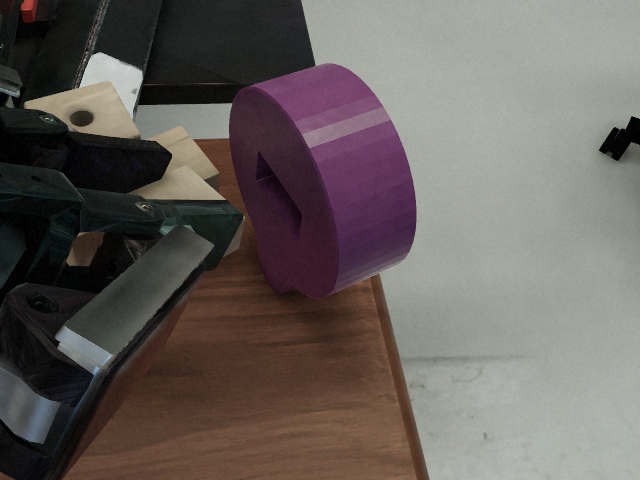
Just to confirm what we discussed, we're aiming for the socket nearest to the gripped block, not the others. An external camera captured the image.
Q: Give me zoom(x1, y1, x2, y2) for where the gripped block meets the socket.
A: zoom(150, 70, 350, 270)
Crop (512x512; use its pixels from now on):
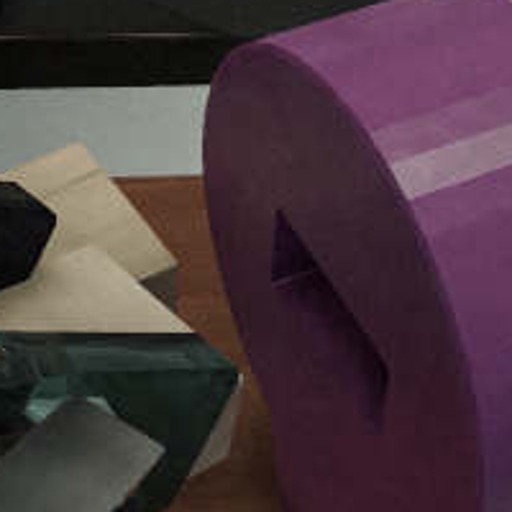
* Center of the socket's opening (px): (327, 323)
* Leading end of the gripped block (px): (162, 348)
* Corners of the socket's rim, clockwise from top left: (277, 204), (390, 369), (377, 442), (270, 282)
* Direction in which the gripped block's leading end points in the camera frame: [0.67, -0.41, 0.62]
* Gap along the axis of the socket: 25.0 mm
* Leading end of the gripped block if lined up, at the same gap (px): (161, 385)
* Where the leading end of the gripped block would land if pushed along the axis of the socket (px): (332, 286)
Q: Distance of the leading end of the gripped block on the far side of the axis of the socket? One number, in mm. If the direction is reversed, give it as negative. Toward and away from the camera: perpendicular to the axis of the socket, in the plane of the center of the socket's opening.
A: -6.7
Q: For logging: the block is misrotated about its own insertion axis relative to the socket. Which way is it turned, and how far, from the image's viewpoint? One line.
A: counterclockwise 4 degrees
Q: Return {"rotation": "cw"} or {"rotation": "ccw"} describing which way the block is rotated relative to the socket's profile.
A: {"rotation": "ccw"}
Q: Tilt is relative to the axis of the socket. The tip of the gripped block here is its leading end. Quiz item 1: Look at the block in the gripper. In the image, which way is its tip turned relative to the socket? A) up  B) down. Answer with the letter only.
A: A
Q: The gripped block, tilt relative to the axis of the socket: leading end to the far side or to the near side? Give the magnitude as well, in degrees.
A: Far side, 17 degrees
